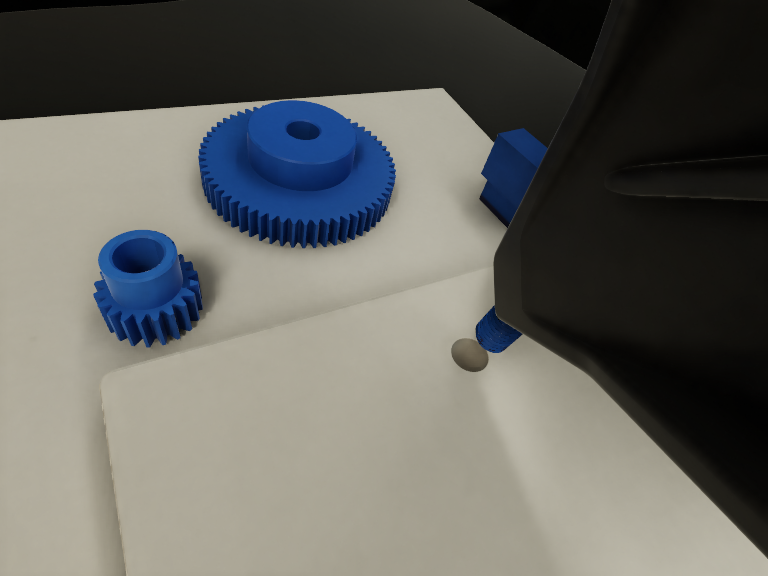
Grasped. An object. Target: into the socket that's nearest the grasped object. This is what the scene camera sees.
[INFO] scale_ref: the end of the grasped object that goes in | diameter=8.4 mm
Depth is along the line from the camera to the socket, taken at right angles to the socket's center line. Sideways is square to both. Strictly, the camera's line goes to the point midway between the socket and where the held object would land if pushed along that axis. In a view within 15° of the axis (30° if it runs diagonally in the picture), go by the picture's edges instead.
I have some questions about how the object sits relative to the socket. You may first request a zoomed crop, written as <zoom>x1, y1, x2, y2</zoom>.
<zoom>430, 310, 530, 410</zoom>
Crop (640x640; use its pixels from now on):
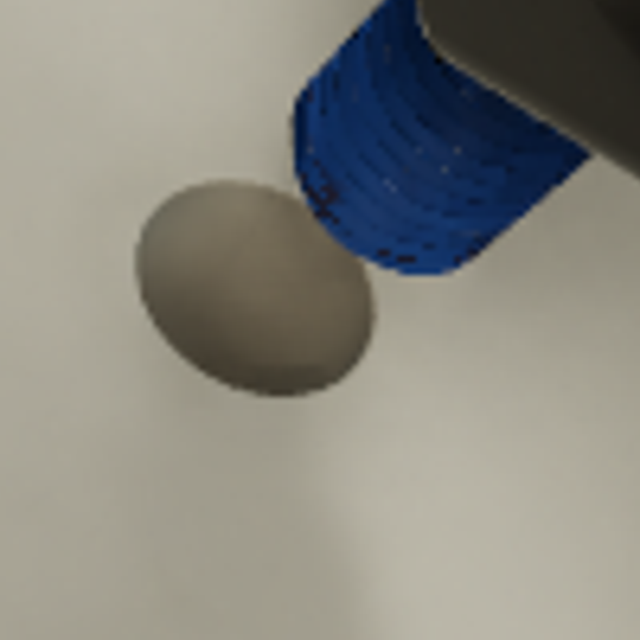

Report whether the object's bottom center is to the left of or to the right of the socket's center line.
Right

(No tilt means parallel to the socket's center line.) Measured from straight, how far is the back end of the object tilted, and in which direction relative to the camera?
7°, toward the camera

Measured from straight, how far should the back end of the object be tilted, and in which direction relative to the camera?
7°, away from the camera

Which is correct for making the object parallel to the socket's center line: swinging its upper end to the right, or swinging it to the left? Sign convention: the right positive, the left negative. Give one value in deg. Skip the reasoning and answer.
-6

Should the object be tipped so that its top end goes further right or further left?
left

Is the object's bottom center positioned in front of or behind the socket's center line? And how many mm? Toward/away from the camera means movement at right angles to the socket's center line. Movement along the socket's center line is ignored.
Behind, 1.2 mm

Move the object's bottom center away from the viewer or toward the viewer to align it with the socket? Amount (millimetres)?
Toward, 1.2 mm
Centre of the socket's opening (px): (256, 283)
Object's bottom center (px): (395, 164)
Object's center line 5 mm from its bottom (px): (455, 105)
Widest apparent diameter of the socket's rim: 250 px
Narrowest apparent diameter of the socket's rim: 193 px
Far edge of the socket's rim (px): (309, 204)
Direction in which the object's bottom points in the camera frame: [-0.21, 0.48, 0.85]

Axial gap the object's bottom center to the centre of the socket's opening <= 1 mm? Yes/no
No
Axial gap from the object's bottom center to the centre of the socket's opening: 8.5 mm
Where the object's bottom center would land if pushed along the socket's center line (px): (311, 288)
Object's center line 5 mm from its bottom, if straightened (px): (449, 84)
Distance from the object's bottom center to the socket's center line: 2.1 mm
